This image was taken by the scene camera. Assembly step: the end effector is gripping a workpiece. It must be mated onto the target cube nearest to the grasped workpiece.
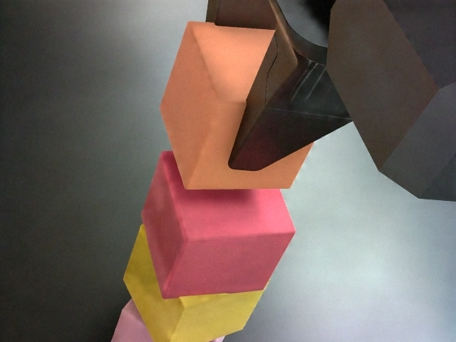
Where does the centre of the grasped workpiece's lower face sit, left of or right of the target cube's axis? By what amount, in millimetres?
left, 6.5 mm

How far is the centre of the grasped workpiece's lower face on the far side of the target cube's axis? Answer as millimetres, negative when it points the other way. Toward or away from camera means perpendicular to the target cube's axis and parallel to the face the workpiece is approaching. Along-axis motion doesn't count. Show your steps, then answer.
Leading end at (223, 148), target cube at (228, 190)
Gap along the axis ≈ 9.0 mm
Pushed straight on, it lands at (216, 166)
Its miss has a component of 17.3 px away from the camera
Scale that way ≈ 2.32 px/mm
Offset = 17.3 / 2.32 = 7.5 mm
=> 7.5

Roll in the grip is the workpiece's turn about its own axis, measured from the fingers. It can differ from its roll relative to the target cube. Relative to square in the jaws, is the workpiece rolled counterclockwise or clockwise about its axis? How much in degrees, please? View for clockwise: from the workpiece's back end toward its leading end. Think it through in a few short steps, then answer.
Across its leading end, its midline runs from (170, 147) to (273, 149)
Square in the fingers, that would run from (170, 147) to (273, 149)
So it's rolled about 0°
=> 0°

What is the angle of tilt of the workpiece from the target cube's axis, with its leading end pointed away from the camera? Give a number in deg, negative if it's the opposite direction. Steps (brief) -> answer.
If it were straight, the workpiece would be seen about 45° from end-on
It's seen about 49° from end-on
Its back end leans 49 - 45 = 4° away from the camera, so its leading end points toward the camera
=> -4
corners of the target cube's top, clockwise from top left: (159, 149), (265, 146), (298, 232), (185, 240)
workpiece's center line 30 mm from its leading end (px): (253, 75)
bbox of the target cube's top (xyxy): [159, 146, 298, 240]
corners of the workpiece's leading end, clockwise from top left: (158, 107), (257, 111), (290, 190), (184, 190)
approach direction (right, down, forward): [-0.27, 0.63, 0.73]
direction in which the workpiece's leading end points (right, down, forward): [-0.30, 0.68, 0.67]
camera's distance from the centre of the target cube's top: 26.2 cm
